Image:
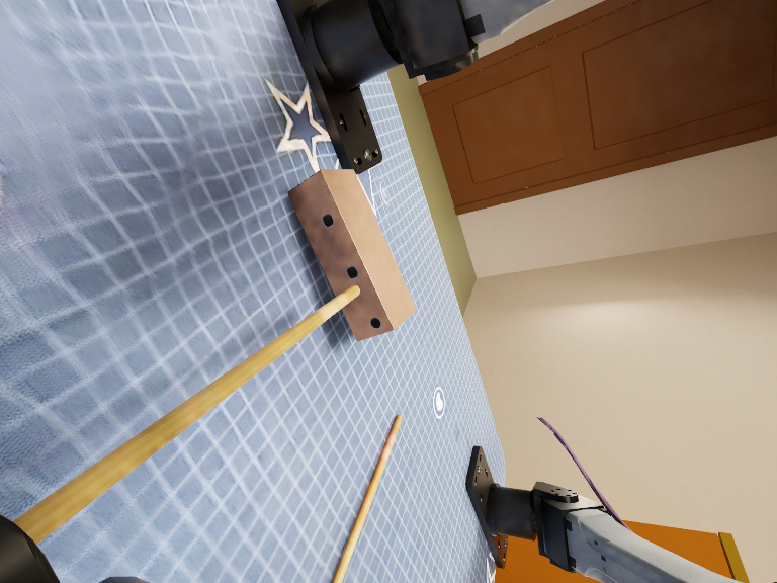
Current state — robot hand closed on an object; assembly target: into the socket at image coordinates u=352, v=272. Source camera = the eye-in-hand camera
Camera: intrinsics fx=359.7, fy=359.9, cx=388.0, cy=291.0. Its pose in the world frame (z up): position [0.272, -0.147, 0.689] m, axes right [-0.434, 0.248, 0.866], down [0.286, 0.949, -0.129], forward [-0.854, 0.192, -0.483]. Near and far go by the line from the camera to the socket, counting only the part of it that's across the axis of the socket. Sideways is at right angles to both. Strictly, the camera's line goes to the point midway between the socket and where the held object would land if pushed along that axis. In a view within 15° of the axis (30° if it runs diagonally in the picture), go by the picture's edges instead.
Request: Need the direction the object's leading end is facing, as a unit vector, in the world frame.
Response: [-0.98, -0.01, -0.18]
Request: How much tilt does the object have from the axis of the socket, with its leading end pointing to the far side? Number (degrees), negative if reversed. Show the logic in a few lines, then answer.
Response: Leading end at (356, 289)
50 mm back along its center line: (321, 315)
If it were straight, that would be at (307, 316)
The difference has a component of 12.2 px to the near side
At about 1.43 px/mm, that's 12.2 / 1.43 = 8.5 mm
Its rear end leans asin(8.5 / 50) = 10° that way, so its leading end points to the far side
So: 10
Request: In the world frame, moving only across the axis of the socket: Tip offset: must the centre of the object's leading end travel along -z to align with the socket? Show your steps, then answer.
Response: Move toward the bottom of the picture ≈ -11.6 mm, along [0.00, 0.97, 0.24]
Move to the far side ≈ 11.0 mm, along [0.00, 0.24, -0.97]
z: -11.6 × 0.24 + 11.0 × -0.97 = -13.5 mm
So: Yes
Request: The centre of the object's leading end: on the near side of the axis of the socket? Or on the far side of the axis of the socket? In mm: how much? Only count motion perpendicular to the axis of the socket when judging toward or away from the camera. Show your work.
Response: Leading end at (356, 289), socket at (352, 272)
Gap along the axis ≈ 20.8 mm
Pushed straight in, it lands at (371, 281)
Its miss has a component of 13.0 px to the near side
Scale that way ≈ 1.19 px/mm
Offset = 13.0 / 1.19 = 10.9 mm
So: Near side, 10.9 mm
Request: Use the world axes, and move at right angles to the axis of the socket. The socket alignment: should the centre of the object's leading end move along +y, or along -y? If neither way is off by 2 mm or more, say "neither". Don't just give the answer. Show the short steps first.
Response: Move toward the bottom of the picture ≈ -11.6 mm, along [0.00, 0.97, 0.24]
Move to the far side ≈ 11.0 mm, along [0.00, 0.24, -0.97]
y: -11.6 × 0.97 + 11.0 × 0.24 = -8.6 mm
So: -y
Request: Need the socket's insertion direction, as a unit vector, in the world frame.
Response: [-1.00, 0.00, 0.00]
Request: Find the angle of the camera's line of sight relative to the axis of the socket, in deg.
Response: 35 degrees
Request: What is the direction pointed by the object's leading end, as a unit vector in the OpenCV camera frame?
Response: [0.27, -0.26, 0.93]
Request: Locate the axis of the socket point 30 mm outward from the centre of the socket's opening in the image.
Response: (327, 283)
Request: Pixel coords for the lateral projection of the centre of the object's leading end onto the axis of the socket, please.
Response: (335, 280)
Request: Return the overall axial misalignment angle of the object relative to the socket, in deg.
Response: 10 degrees
